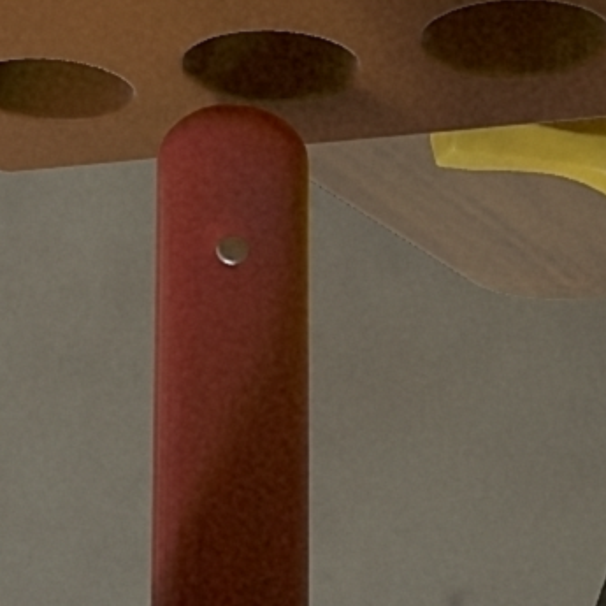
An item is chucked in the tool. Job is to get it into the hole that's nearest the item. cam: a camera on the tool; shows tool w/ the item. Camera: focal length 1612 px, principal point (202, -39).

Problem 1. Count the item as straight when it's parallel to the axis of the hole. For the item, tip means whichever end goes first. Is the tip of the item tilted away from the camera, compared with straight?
Yes
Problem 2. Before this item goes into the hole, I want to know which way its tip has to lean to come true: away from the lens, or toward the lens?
Toward the lens
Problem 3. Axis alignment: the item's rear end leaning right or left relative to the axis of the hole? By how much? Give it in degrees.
right, 1 degree
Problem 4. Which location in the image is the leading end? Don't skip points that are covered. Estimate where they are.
(233, 115)
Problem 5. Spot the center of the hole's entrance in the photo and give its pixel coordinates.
(270, 66)
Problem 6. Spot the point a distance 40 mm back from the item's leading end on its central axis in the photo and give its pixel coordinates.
(230, 480)
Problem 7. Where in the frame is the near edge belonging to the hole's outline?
(272, 30)
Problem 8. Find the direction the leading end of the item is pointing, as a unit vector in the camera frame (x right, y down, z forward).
[0.02, -0.86, 0.52]
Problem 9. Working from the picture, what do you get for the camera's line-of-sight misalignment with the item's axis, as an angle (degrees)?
64 degrees
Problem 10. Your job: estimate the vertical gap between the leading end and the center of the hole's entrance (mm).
6.0 mm
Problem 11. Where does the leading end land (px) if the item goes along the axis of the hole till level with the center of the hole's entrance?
(234, 66)
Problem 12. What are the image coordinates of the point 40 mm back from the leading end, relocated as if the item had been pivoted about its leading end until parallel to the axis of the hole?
(225, 487)
